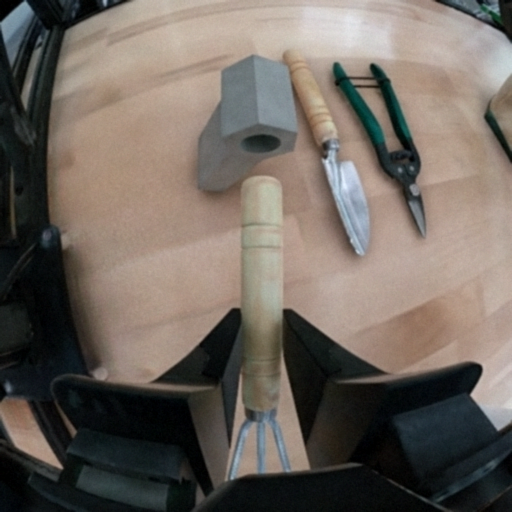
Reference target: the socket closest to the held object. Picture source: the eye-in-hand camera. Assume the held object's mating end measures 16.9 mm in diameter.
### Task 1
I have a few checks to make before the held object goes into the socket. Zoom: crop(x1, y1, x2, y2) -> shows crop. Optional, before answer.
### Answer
crop(90, 90, 320, 320)
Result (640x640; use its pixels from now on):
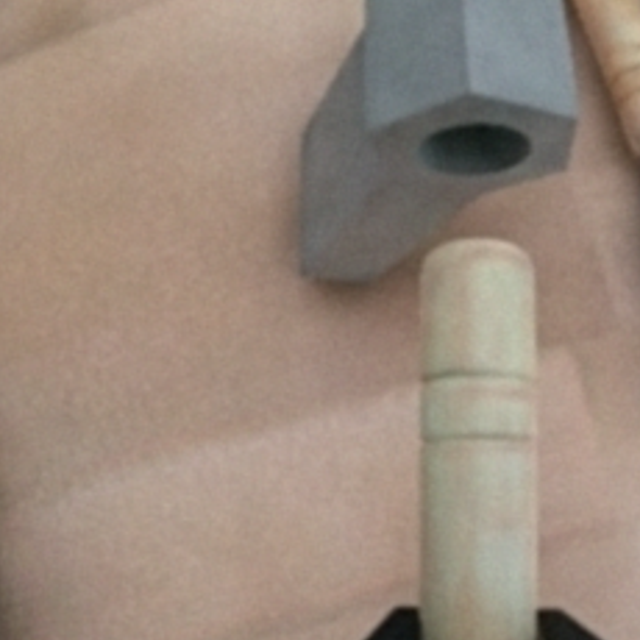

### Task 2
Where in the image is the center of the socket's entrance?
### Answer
(474, 151)

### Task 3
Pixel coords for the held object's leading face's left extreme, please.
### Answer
(427, 250)

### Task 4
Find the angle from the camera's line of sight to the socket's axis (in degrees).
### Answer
63 degrees

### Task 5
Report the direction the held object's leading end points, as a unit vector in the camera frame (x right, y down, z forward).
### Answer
[0.00, -1.00, 0.05]

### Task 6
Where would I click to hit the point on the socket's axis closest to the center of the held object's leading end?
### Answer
(481, 250)

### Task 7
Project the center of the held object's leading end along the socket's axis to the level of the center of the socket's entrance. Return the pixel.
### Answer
(470, 151)

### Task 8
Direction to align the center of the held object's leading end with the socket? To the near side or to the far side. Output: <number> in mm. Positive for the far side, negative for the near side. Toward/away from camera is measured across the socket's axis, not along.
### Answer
0
